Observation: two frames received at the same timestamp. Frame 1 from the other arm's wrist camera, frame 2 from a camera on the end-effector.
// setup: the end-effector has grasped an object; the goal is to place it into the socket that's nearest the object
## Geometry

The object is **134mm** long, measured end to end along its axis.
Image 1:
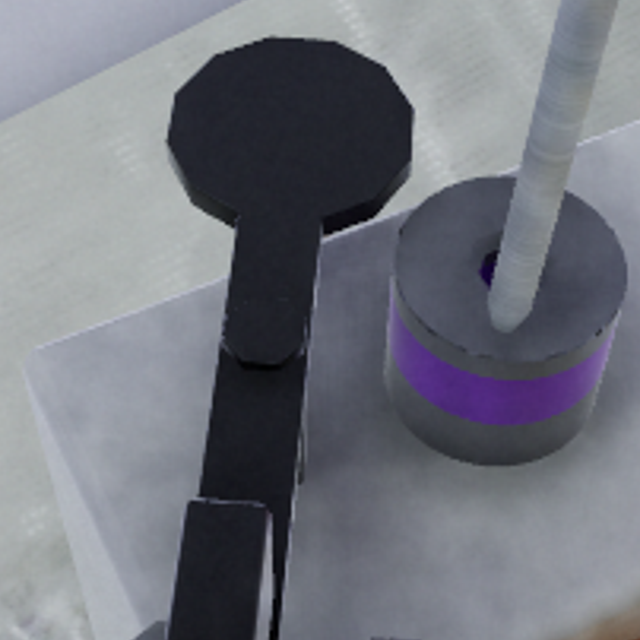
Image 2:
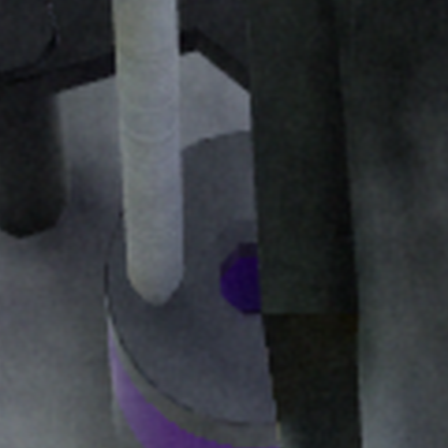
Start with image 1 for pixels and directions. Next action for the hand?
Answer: Tilt the object's tail end 2.7° left, pivoting on its lower end. Shift the object 9 mm to the far side. Then guide it straight in.
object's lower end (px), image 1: [504, 323]
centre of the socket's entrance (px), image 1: [510, 263]
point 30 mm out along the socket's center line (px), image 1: [541, 86]
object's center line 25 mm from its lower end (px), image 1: [540, 185]
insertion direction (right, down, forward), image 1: [-0.02, 0.55, 0.83]
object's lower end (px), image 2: [156, 291]
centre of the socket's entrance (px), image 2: [257, 270]
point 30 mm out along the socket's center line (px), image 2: [258, 85]
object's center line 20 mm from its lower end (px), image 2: [152, 182]
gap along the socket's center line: 1 mm
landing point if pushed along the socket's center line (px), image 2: [156, 295]
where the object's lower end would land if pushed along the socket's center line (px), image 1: [503, 328]
